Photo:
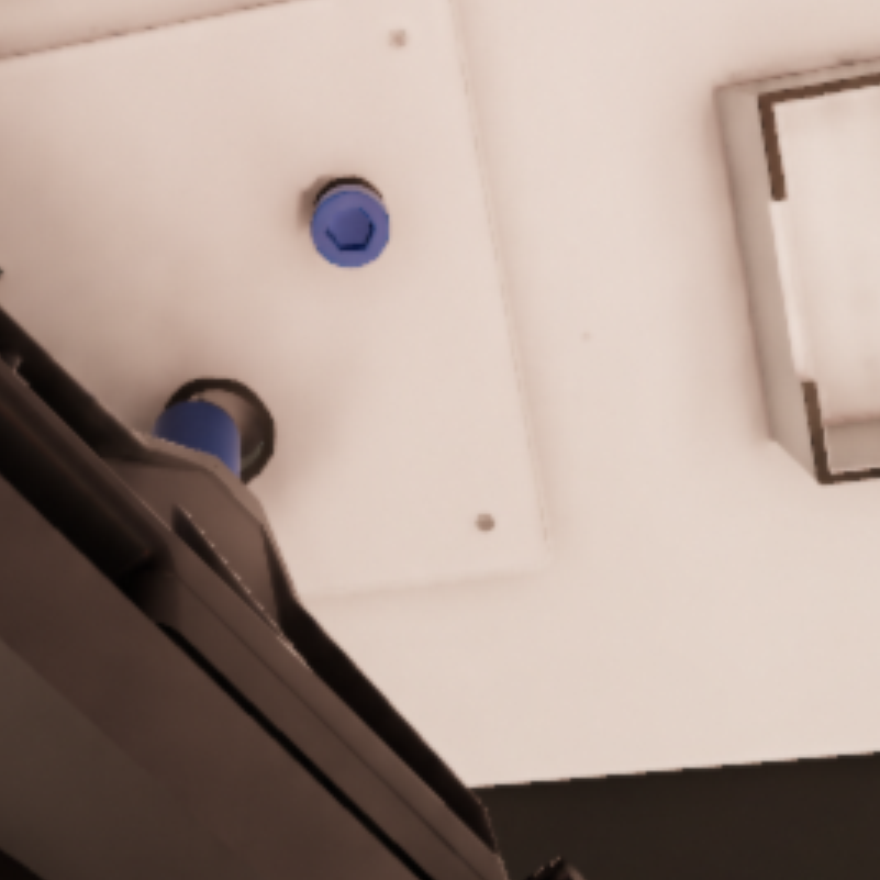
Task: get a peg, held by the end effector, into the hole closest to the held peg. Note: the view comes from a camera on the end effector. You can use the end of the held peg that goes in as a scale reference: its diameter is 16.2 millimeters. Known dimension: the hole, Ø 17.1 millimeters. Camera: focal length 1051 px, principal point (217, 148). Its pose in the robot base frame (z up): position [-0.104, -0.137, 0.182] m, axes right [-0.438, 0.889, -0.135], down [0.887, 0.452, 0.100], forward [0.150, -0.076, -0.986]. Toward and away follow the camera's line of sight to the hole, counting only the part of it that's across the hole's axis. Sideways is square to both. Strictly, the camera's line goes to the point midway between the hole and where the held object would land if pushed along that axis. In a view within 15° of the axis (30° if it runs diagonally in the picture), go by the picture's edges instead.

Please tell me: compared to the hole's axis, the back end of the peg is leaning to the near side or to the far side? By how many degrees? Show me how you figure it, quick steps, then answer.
If it were straight, the peg would be seen about 23° from end-on
It's seen about 28° from end-on
Its back end leans 28 - 23 = 5° to the far side, so its leading end points to the near side
=> 5° to the far side
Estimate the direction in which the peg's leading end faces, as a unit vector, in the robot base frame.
[-0.06, -0.14, -0.99]
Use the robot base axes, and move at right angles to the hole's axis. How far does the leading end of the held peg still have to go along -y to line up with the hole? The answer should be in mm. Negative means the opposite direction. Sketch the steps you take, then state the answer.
Move right ≈ 3.5 mm, along [-0.10, 1.00, 0.00]
Move to the far side ≈ 0.3 mm, along [1.00, 0.10, 0.00]
y: 3.5 × 1.0 + 0.3 × 0.1 = 3.5 mm
=> -3.5
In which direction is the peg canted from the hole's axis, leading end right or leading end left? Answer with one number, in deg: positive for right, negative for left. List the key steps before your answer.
Leading end at (195, 439)
10 mm back along its center line: (192, 467)
If it were straight, that would be at (186, 460)
The difference has a component of 7.8 px right
At about 5.82 px/mm, that's 7.8 / 5.82 = 1.3 mm
Its back end leans asin(1.3 / 10) = 7° that way, so its leading end points left
=> -7
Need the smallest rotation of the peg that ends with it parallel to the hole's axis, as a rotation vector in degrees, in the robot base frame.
[8, -3, 0]
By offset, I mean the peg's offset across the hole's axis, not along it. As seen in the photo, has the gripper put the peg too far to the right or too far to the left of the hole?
It has put it too far to the left.
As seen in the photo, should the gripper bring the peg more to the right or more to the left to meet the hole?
It should bring it more to the right.
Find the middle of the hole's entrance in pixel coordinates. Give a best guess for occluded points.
(217, 434)
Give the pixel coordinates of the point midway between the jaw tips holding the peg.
(182, 517)
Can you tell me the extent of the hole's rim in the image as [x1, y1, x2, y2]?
[173, 390, 262, 478]
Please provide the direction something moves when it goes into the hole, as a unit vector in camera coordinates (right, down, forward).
[0.13, -0.10, 0.99]
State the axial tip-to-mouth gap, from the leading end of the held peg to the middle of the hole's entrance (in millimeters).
6.9
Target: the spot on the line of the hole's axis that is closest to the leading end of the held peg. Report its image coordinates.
(212, 448)
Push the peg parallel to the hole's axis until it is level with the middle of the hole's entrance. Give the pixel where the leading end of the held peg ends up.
(201, 425)
